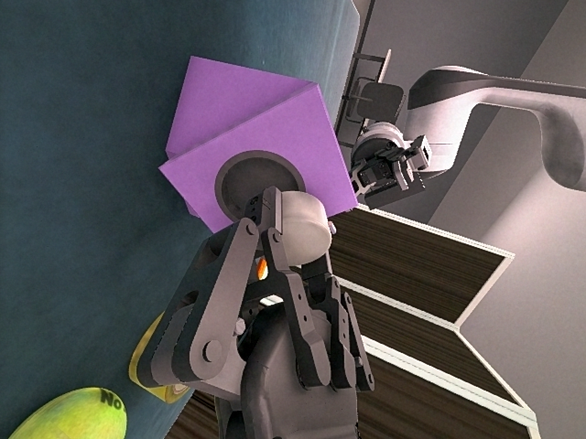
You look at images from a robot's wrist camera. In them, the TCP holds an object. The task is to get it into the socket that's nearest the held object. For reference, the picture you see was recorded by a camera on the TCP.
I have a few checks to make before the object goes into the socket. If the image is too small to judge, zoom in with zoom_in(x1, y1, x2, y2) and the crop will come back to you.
zoom_in(150, 100, 390, 340)
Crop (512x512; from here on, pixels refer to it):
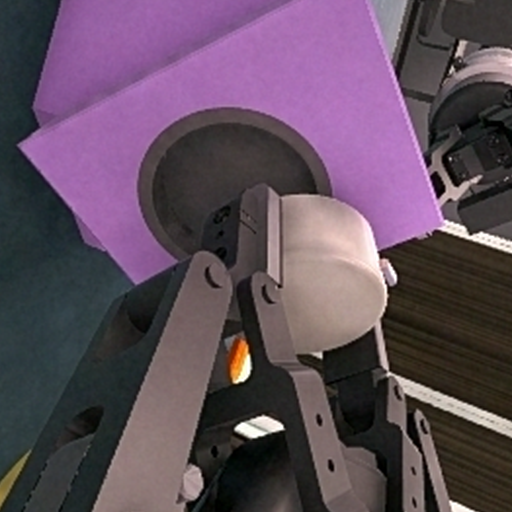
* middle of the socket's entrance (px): (236, 204)
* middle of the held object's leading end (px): (298, 251)
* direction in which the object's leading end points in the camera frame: [-0.08, -0.73, 0.68]
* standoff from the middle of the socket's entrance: 8.0 mm
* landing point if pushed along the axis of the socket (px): (298, 240)
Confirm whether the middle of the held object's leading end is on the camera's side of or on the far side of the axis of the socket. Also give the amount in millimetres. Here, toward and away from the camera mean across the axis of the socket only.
12.4 mm to the far side
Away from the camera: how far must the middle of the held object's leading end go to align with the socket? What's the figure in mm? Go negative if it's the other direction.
-12.4
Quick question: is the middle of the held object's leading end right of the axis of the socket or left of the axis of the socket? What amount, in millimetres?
23.9 mm right
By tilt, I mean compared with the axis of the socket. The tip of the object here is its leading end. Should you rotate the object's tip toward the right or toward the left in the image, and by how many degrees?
Toward the right, 5.2°
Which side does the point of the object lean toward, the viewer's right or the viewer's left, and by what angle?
The viewer's left, 5.2°
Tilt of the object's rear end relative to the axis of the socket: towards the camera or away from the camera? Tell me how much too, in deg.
12.7 deg away
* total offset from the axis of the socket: 27.0 mm
